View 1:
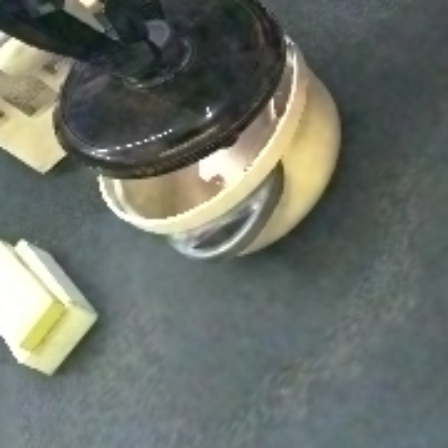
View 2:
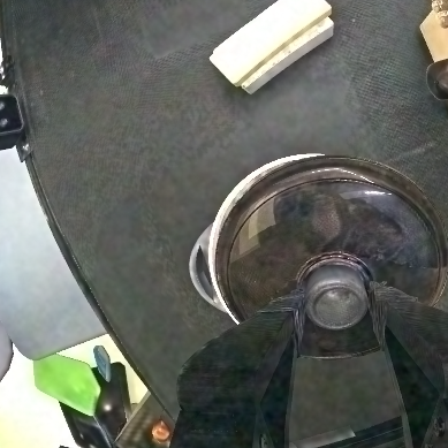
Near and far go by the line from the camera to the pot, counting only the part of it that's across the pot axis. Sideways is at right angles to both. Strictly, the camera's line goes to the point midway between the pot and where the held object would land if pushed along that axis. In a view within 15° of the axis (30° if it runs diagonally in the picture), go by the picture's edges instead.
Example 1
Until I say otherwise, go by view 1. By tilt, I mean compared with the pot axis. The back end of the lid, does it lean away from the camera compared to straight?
No
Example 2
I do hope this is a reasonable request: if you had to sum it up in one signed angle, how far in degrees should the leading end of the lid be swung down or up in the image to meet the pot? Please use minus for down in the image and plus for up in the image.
+13°
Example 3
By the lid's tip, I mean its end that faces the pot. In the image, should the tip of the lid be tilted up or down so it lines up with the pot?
up
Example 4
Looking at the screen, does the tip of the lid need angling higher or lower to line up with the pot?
Higher
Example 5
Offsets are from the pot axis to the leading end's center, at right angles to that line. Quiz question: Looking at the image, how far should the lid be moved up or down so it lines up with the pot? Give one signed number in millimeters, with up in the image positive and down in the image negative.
-4.8 mm
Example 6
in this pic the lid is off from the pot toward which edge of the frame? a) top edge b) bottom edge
a
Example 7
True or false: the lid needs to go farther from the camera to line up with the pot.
False
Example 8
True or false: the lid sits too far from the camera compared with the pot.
True
